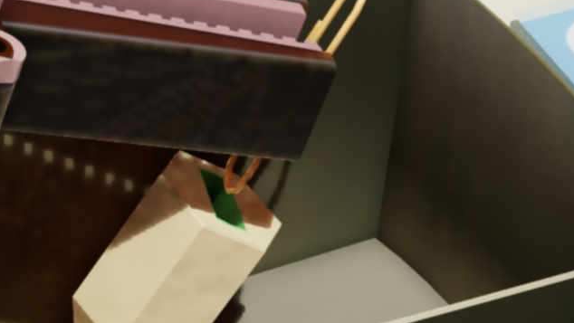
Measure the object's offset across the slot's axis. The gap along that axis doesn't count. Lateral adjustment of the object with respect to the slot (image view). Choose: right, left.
Right

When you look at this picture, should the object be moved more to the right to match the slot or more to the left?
right

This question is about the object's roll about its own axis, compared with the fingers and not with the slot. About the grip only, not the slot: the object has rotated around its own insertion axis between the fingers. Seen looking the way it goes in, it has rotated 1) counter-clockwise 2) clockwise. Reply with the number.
2

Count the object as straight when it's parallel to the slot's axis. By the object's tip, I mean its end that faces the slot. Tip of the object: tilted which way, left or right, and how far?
3° to the right

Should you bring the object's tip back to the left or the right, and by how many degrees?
The left, 3°

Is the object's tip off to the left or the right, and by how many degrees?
The right, 3°

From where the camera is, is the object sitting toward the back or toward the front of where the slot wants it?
front

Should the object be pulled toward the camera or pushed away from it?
pushed

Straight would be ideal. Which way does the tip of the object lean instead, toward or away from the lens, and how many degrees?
Away from the lens, 2°

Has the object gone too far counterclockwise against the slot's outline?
No
